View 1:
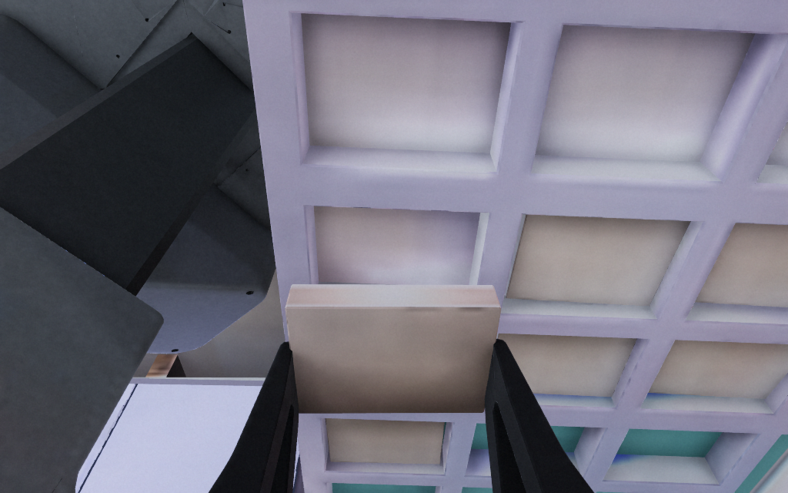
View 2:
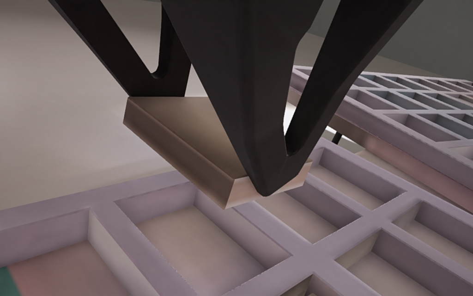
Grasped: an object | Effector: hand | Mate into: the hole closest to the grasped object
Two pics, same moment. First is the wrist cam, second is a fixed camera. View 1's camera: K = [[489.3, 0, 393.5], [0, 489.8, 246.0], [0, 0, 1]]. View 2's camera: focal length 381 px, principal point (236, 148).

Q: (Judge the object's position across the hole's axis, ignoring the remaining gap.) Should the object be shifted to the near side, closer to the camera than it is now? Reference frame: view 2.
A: No
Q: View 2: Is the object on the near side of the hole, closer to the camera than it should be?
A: Yes
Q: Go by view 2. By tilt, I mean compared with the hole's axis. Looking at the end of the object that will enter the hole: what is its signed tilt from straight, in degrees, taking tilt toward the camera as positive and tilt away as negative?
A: 1.6°
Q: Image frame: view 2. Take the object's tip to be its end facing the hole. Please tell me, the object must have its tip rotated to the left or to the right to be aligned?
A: To the right.
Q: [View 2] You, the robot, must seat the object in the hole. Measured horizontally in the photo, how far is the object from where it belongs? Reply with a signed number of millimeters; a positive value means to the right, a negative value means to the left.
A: -1.9 mm
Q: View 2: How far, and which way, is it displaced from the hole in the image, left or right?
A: 1.9 mm left
